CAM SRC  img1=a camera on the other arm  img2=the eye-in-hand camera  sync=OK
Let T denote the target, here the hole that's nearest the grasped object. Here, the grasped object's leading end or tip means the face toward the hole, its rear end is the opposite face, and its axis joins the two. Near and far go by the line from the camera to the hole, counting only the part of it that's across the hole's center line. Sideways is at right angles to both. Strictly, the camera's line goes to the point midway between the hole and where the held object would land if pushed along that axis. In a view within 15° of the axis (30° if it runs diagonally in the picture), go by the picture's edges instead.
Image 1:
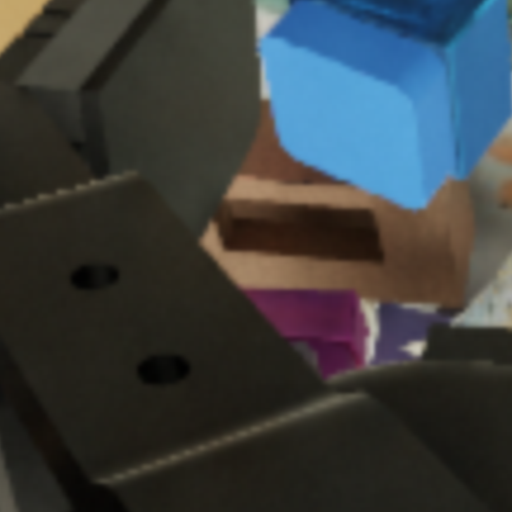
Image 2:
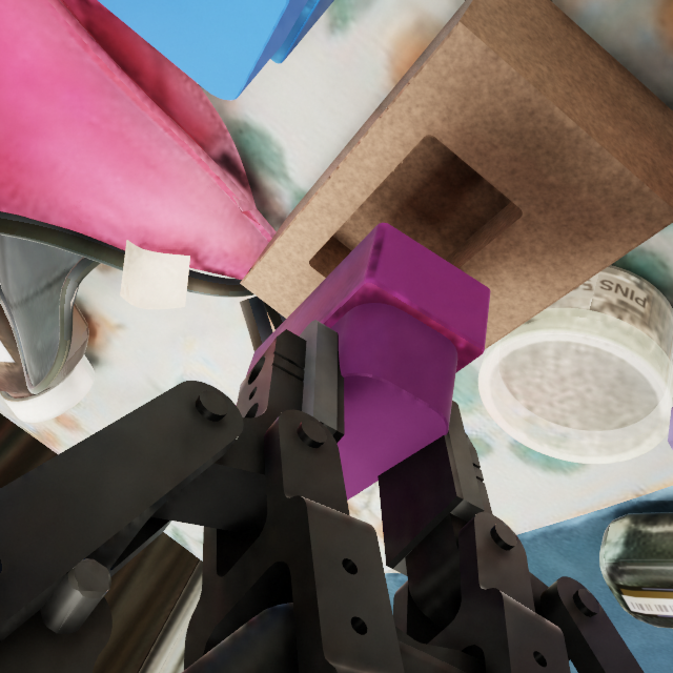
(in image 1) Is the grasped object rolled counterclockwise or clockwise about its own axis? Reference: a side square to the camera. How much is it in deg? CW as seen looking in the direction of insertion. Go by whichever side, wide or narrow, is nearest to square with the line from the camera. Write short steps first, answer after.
Across its leading end, its midline runs from [192, 303] to [363, 310]
Square to the camera, that would run from [189, 293] to [364, 320]
So it's rolled about 15° counterclockwise
Final answer: 15° counterclockwise
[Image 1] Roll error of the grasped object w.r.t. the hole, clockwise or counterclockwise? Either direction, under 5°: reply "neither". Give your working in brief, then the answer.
Across its leading end, its midline runs from [192, 303] to [363, 310]
Matched to the hole, that would run from [192, 303] to [363, 310]
So it's rolled about 0°
Final answer: neither
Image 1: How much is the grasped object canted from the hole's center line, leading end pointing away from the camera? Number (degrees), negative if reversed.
-8
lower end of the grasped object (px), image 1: [277, 307]
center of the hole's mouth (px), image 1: [296, 230]
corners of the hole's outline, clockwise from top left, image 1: [205, 195], [373, 209], [385, 263], [223, 250]
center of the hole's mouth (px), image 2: [406, 240]
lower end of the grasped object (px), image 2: [362, 325]
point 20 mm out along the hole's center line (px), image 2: [382, 285]
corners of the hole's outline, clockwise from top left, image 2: [428, 131], [525, 213], [388, 326], [306, 263]
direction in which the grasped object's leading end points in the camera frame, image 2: [0.20, -0.73, 0.65]
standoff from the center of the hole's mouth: 35.6 mm
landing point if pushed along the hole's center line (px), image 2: [407, 240]
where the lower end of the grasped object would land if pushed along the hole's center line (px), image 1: [296, 231]
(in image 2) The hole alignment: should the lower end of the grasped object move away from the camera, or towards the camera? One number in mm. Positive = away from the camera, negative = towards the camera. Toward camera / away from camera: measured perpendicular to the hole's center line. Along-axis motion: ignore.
0.2
